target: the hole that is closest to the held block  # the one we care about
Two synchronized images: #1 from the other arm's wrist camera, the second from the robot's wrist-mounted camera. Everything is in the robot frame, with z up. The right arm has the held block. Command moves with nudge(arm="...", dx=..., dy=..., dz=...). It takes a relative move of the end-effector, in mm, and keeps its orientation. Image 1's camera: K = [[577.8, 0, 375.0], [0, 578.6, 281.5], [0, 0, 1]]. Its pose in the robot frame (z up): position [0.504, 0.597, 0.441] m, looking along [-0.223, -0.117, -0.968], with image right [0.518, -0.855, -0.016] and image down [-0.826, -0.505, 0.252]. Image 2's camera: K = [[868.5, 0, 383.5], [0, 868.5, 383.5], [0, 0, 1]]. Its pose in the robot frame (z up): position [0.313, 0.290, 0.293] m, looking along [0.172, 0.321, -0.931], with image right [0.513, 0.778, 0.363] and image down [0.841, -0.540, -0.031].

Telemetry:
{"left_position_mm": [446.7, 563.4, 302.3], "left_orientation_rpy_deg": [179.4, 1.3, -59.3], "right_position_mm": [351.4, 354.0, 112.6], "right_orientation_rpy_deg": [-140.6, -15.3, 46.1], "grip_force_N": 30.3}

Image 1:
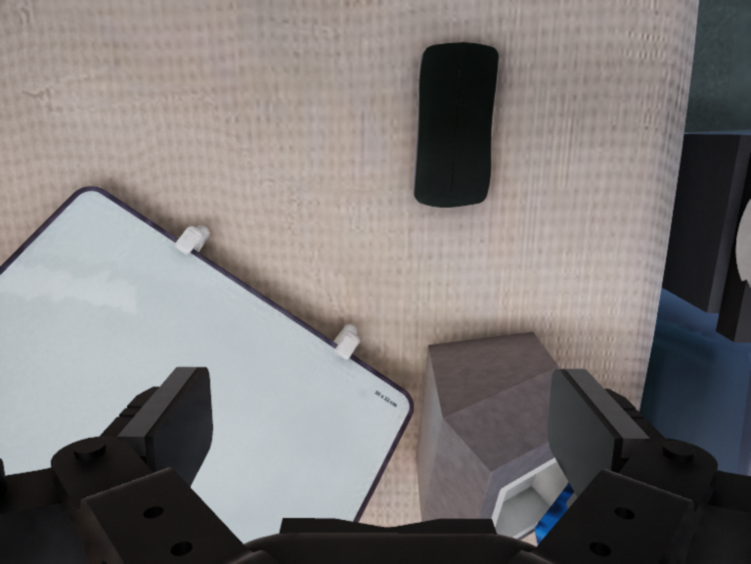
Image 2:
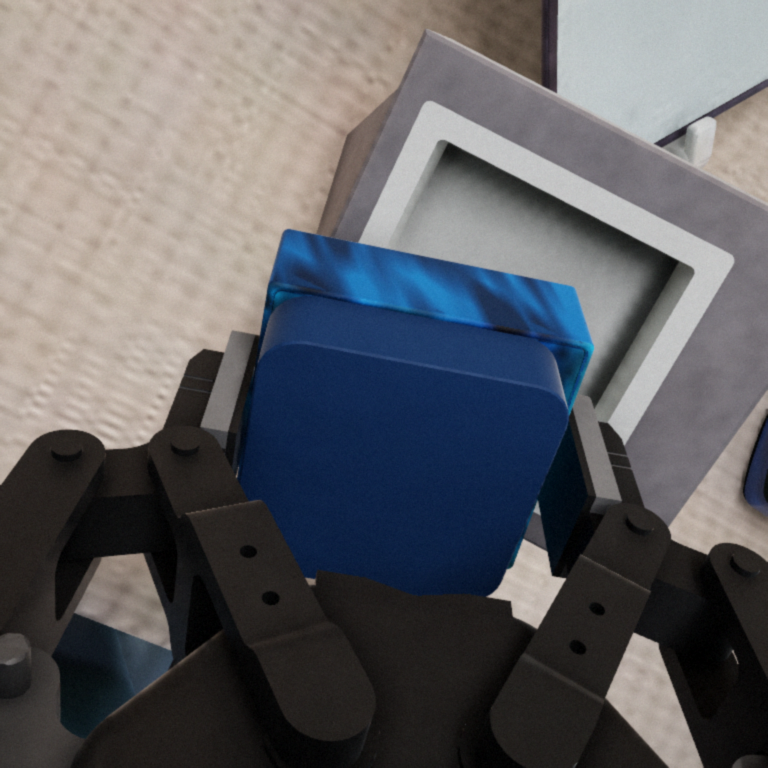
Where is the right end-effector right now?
[351.4, 354.0, 112.6]
